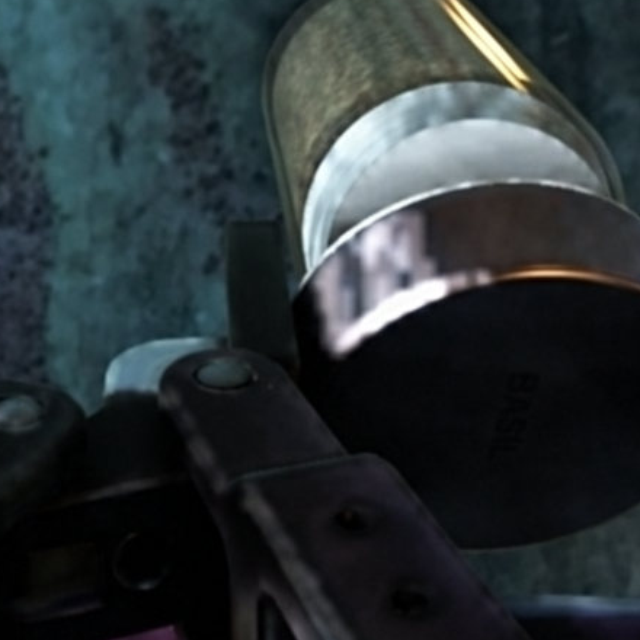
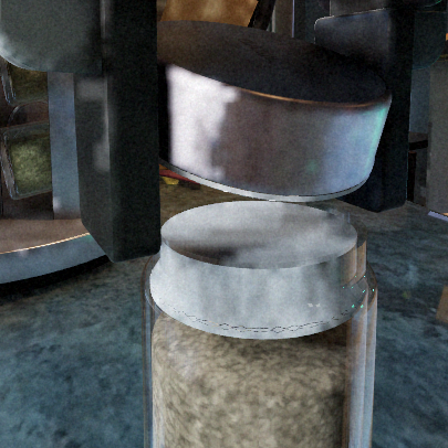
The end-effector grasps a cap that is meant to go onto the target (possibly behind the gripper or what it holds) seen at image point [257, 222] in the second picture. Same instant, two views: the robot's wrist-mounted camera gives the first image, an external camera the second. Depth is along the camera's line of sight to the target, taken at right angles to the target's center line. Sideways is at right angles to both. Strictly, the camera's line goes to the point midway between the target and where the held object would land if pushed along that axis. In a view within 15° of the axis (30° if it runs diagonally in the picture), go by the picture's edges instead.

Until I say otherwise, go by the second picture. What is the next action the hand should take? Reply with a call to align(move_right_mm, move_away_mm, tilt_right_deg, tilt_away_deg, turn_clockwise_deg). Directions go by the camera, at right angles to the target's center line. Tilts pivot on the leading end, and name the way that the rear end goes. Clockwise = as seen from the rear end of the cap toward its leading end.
align(1.9, 2.1, -13, 16, 0)
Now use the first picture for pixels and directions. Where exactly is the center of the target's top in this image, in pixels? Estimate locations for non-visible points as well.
(473, 262)
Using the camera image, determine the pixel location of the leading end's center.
(478, 329)
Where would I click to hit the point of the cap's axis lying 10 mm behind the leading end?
(498, 397)
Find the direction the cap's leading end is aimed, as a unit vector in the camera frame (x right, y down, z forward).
[-0.03, -0.60, 0.80]
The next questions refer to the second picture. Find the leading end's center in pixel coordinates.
(247, 132)
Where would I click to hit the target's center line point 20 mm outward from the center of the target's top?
(257, 117)
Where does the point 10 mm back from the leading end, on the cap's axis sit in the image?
(259, 80)
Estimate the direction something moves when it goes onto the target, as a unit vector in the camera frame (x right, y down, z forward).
[0.01, 0.99, 0.11]
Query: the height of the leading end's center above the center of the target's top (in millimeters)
17.5 mm
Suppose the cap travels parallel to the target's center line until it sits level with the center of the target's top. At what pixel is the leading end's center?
(247, 225)
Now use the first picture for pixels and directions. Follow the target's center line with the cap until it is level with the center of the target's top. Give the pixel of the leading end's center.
(450, 268)
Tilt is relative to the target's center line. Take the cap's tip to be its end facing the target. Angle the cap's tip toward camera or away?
away
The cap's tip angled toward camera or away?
toward
